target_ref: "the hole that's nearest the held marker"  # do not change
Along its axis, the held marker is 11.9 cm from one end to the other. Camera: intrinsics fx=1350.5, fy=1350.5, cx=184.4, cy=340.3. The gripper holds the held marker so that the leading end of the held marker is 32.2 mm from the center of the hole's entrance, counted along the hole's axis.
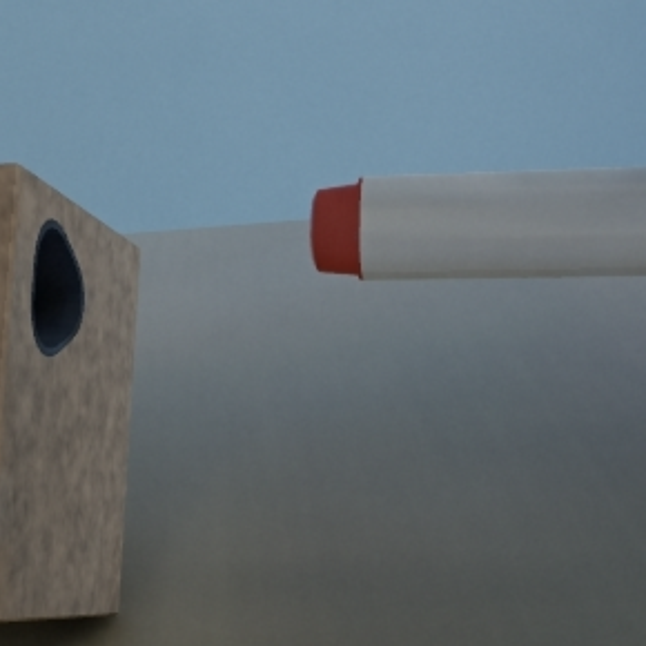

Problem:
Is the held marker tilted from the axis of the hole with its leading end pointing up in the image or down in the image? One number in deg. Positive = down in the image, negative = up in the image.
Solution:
0
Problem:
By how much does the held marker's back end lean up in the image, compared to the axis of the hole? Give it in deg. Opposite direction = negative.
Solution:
0
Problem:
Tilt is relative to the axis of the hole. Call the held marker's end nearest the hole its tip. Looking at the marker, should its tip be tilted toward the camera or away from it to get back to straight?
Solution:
away
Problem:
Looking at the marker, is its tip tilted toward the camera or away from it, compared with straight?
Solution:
toward
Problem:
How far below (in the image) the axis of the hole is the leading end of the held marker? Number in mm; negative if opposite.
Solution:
-6.6
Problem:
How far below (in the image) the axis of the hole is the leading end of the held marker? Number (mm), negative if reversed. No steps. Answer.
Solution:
-6.6
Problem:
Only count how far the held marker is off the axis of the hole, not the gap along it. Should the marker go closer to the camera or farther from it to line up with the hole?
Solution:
Closer
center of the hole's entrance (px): (57, 290)
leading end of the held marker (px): (315, 232)
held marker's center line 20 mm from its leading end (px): (485, 228)
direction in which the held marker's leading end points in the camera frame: [-0.97, 0.00, 0.26]
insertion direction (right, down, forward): [-0.95, 0.00, 0.31]
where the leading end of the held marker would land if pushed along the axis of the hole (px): (66, 238)
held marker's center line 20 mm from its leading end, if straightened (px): (485, 228)
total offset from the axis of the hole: 7.5 mm
